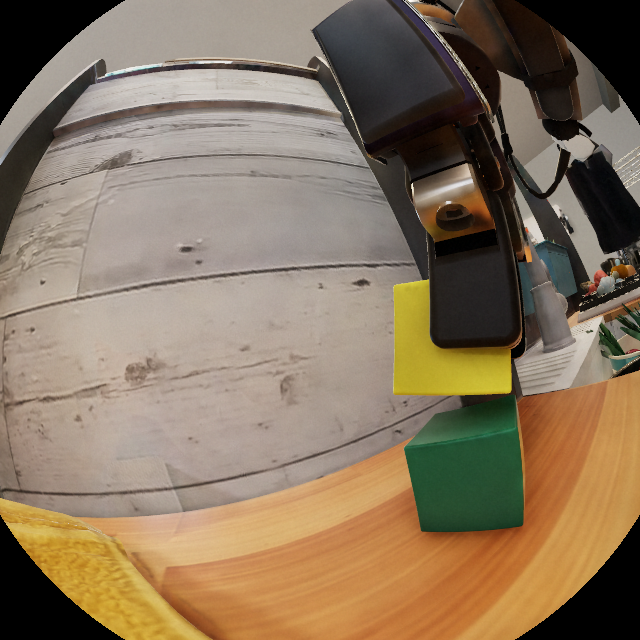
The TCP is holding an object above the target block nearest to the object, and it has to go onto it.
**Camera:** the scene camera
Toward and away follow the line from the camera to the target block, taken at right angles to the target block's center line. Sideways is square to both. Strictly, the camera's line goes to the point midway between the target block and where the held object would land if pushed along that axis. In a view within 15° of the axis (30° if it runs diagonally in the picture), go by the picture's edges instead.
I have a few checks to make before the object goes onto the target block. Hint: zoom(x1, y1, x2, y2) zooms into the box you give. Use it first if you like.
zoom(330, 290, 570, 530)
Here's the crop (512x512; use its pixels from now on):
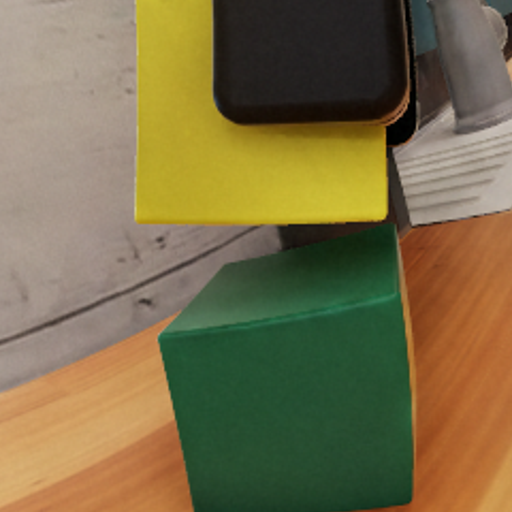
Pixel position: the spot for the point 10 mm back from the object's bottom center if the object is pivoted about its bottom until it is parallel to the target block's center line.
(251, 149)
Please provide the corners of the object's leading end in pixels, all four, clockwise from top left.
(132, 223), (192, 219), (368, 215), (387, 220)
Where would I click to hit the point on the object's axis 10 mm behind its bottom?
(270, 146)
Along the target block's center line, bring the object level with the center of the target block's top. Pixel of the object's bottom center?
(282, 276)
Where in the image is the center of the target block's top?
(292, 275)
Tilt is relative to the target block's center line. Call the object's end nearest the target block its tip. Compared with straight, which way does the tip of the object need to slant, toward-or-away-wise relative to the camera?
Away from the camera
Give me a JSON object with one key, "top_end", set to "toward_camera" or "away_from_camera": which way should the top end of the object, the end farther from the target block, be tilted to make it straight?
{"top_end": "toward_camera"}
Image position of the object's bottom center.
(269, 221)
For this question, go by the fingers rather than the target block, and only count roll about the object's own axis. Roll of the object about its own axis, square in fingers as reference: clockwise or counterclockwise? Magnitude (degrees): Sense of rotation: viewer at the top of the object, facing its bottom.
Counterclockwise, 11°
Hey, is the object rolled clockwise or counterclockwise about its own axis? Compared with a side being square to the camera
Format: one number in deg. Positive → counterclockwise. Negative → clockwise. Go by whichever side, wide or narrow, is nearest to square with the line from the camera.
-6
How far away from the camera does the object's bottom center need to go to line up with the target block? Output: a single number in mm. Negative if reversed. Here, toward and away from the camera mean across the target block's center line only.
-1.0
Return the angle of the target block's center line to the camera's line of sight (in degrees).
73°
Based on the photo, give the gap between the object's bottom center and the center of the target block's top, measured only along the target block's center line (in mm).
7.9 mm
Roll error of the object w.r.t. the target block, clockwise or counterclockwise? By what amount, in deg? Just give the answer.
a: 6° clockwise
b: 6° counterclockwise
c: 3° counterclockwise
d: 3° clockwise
b
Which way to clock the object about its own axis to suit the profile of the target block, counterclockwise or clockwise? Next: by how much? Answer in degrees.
Clockwise, 6°
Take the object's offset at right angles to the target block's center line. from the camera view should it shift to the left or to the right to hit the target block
to the right
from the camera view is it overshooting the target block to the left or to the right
to the left
